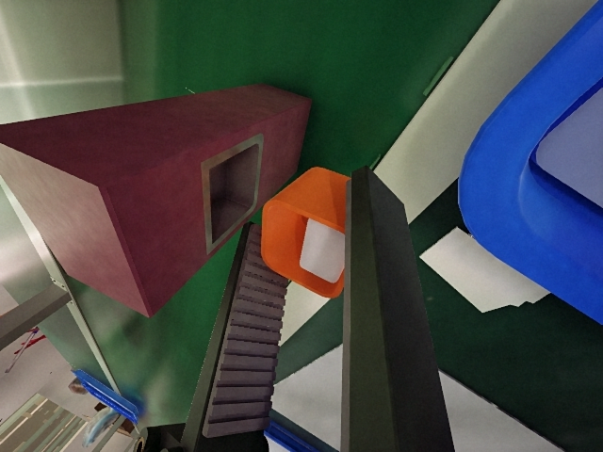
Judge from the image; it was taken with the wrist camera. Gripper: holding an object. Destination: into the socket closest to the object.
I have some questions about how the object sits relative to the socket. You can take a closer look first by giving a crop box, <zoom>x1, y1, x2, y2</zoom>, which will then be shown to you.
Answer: <zoom>190, 90, 380, 280</zoom>
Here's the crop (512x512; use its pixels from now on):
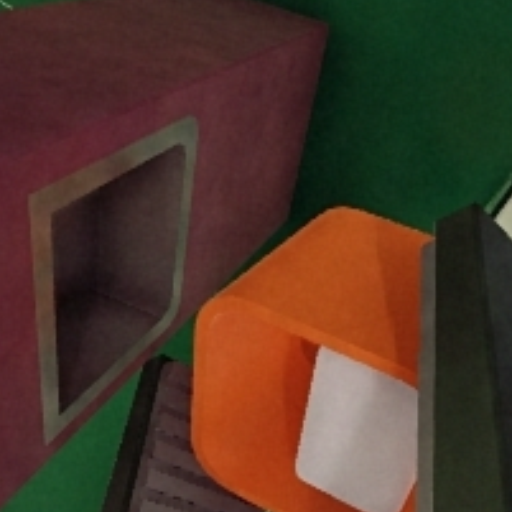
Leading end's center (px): (256, 327)
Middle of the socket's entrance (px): (125, 273)
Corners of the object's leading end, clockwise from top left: (196, 297), (319, 205), (295, 346), (190, 456)
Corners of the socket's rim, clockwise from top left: (50, 213), (187, 138), (170, 310), (59, 415)
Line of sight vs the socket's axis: 64°
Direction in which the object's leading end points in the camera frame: [-0.87, -0.39, 0.28]
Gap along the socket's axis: 22.4 mm
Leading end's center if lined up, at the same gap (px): (256, 327)
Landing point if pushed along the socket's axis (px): (124, 274)
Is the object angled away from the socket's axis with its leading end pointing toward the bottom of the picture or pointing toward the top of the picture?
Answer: Up
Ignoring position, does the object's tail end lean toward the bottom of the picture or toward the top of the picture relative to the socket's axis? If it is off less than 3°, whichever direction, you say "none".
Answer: none
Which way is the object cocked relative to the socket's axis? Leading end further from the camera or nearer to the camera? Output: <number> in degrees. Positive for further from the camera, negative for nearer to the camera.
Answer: 8
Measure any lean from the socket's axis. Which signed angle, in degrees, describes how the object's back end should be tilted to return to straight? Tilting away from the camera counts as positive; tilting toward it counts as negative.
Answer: +8°
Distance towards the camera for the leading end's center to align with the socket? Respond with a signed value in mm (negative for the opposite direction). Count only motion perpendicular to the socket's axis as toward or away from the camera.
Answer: -0.2
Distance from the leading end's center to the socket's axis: 0.2 mm
